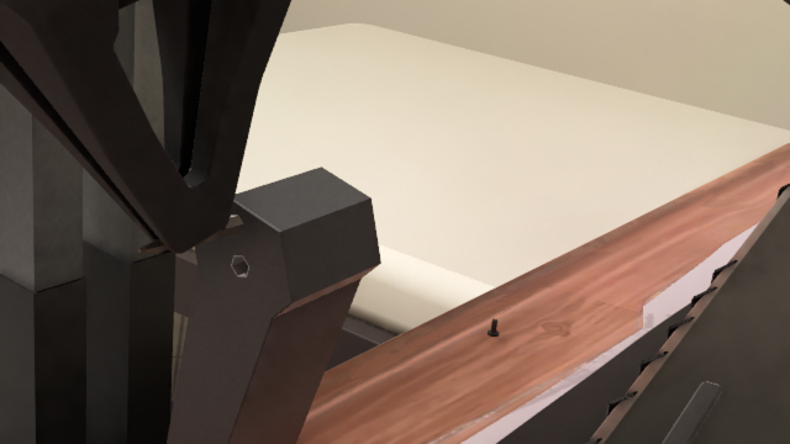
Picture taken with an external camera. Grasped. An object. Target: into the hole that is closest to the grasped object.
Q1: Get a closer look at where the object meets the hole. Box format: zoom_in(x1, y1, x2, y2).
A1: zoom_in(100, 130, 310, 340)
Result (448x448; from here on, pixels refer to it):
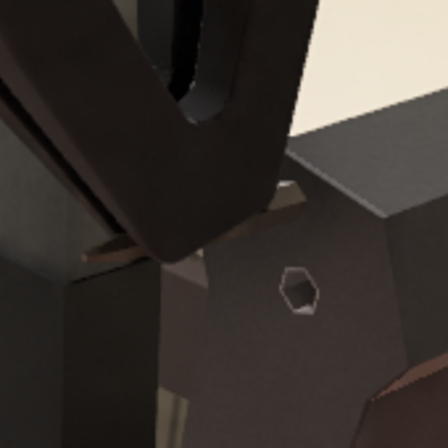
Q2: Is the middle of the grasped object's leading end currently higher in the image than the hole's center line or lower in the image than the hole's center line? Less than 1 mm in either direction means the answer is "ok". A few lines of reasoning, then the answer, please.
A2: Leading end at [291, 200], hole at [299, 290]
Gap along the axis ≈ 3.0 mm
Pushed straight in, it lands at [311, 193]
Its miss has a component of 87.1 px up in the image
Scale that way ≈ 9.38 px/mm
Offset = 87.1 / 9.38 = 9.3 mm
So: higher
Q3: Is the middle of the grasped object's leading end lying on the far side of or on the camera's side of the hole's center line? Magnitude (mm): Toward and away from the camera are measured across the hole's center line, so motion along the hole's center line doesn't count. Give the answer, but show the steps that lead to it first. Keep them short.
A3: Leading end at [291, 200], hole at [299, 290]
Gap along the axis ≈ 3.0 mm
Pushed straight in, it lands at [311, 193]
Its miss has a component of 45.6 px towards the camera
Scale that way ≈ 6.55 px/mm
Offset = 45.6 / 6.55 = 7.0 mm
So: camera's side, 7.0 mm
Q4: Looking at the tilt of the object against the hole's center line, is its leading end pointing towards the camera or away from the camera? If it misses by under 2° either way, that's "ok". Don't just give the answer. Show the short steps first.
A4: If it were straight, the object would be seen about 46° from end-on
It's seen about 47° from end-on
Its rear end leans 47 - 46 = 1° away from the camera, so its leading end points towards the camera
So: ok
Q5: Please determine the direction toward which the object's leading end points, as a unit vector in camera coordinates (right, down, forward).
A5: [0.60, -0.20, 0.77]
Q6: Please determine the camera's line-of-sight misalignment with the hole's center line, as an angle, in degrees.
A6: 47°
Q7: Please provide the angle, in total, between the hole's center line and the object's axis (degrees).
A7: 3°
